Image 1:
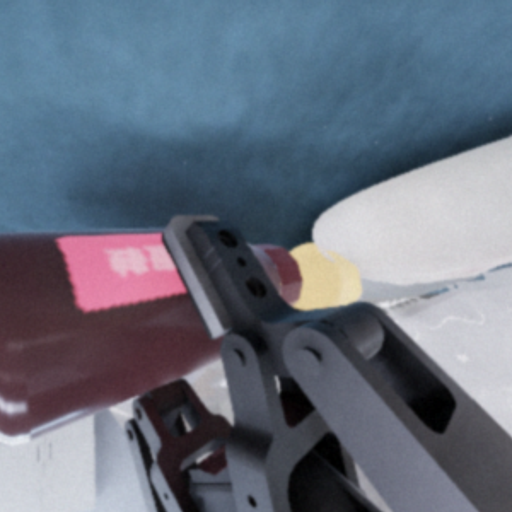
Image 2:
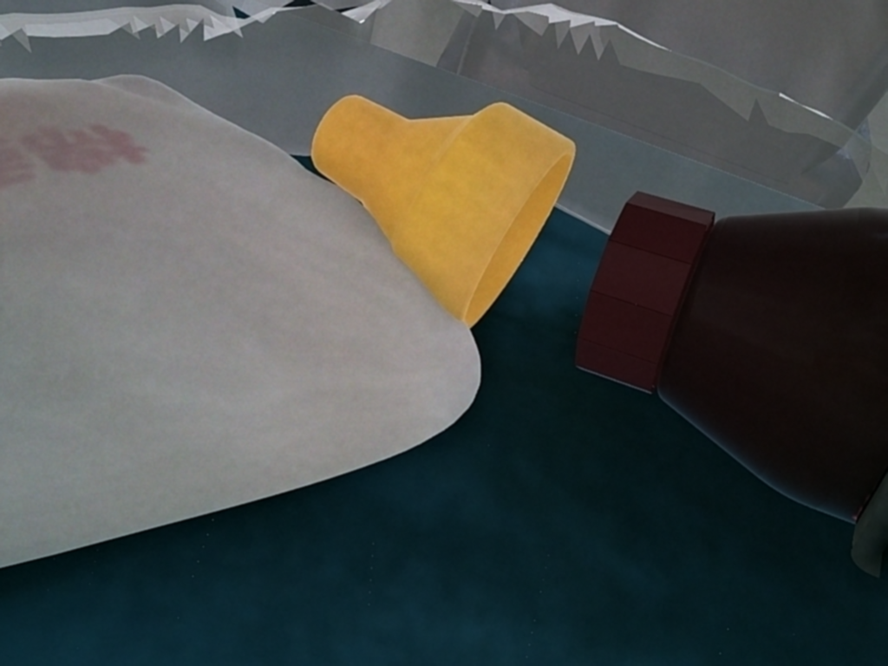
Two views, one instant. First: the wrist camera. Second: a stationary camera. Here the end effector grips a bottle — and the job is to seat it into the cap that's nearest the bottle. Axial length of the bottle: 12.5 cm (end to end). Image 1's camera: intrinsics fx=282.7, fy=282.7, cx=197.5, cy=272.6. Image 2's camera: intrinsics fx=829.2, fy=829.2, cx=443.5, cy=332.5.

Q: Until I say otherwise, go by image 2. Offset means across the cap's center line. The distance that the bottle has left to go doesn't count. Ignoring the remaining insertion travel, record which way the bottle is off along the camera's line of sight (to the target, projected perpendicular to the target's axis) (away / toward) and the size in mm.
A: Away, 7.1 mm
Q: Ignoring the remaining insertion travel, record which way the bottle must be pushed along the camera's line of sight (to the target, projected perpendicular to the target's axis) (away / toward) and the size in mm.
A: Toward, 7.1 mm
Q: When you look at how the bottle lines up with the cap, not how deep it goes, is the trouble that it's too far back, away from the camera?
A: Yes
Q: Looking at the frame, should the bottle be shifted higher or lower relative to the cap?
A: Lower
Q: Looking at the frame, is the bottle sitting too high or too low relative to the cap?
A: Too high
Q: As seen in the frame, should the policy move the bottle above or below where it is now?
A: Below
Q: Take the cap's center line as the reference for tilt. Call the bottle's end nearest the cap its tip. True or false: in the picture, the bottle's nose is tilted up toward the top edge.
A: False
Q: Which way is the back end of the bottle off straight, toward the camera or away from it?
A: Toward the camera, by 7°.
